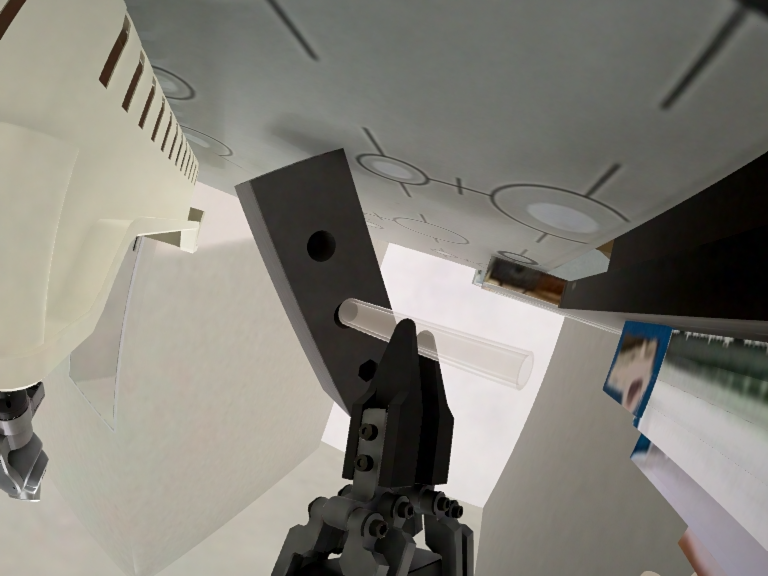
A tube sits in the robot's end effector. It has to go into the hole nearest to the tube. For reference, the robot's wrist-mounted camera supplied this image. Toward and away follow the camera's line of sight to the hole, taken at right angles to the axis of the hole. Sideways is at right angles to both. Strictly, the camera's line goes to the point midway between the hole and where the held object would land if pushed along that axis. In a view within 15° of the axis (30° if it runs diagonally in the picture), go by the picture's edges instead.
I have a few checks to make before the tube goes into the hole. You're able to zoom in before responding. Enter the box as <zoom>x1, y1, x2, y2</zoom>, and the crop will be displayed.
<zoom>310, 260, 410, 360</zoom>
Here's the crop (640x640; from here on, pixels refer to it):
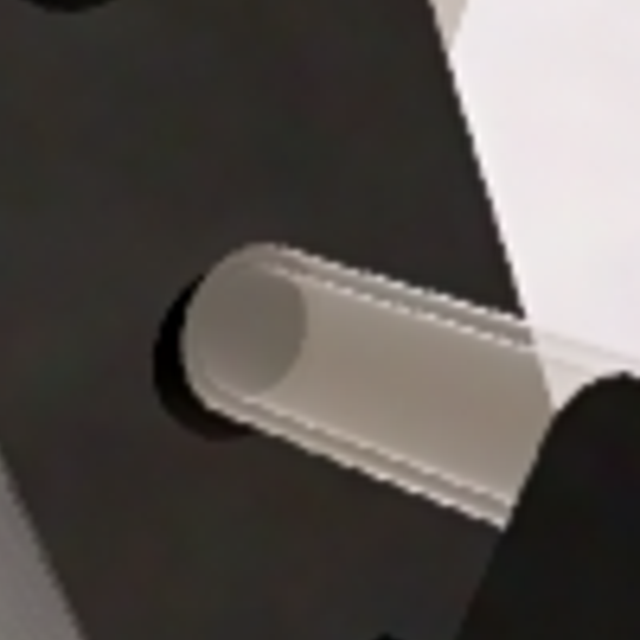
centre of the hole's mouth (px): (235, 351)
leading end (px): (253, 331)
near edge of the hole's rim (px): (166, 312)
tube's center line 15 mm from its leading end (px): (386, 378)
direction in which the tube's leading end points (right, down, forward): [-0.68, -0.16, 0.72]
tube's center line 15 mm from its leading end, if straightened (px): (362, 391)
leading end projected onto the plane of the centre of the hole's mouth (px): (240, 324)
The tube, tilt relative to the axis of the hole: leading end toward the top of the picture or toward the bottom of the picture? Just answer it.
down
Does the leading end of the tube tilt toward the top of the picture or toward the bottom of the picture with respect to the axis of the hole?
down
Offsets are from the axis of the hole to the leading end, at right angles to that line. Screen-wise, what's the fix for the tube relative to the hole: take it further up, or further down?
Take it further down on the screen.
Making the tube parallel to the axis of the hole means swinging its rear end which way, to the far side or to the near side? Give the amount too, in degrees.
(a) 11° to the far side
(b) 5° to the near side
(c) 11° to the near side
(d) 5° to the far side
b
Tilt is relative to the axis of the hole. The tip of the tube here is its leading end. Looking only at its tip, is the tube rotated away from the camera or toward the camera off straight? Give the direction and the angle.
Toward the camera, 5°
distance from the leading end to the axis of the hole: 0.0021 m
